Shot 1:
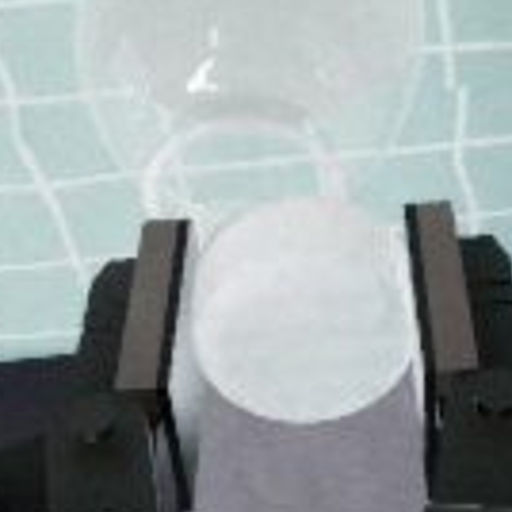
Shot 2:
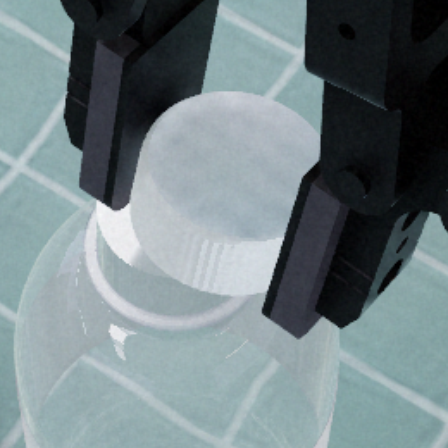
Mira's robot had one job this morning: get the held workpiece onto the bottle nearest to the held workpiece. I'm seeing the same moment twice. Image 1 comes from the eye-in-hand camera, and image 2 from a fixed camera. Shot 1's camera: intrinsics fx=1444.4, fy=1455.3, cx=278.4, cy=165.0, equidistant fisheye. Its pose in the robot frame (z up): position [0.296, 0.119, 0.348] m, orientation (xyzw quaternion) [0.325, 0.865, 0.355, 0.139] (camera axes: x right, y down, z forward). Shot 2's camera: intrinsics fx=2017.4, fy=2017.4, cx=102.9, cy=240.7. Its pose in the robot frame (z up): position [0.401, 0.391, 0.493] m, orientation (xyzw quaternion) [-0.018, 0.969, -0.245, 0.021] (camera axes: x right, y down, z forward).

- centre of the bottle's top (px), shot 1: x=240, y=262
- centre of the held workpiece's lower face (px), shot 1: x=302, y=280
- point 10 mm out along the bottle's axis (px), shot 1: x=238, y=317
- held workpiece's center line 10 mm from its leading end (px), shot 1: x=303, y=326
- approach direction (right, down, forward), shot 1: [0.01, -0.71, 0.71]
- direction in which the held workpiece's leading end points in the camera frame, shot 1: [0.00, -0.56, 0.83]
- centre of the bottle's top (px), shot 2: x=176, y=205
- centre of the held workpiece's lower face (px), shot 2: x=225, y=216
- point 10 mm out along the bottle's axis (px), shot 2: x=176, y=174
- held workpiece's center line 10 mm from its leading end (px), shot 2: x=235, y=178
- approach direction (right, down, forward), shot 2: [0.03, 0.48, 0.88]
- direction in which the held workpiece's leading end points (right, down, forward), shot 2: [-0.10, 0.58, 0.81]
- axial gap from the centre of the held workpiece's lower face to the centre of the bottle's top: 4.8 mm
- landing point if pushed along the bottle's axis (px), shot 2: x=224, y=231
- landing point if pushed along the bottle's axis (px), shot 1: x=302, y=254
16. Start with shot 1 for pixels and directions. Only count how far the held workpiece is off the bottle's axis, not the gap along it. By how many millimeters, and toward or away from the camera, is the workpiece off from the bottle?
2.0 mm toward the camera.
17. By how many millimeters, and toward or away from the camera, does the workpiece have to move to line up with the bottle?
2.0 mm away from the camera.
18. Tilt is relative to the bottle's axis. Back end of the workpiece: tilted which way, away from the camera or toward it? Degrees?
Toward the camera, 11°
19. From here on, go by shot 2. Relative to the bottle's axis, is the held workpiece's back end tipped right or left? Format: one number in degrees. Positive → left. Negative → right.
-7
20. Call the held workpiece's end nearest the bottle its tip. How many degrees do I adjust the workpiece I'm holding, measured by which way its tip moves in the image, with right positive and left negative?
7°
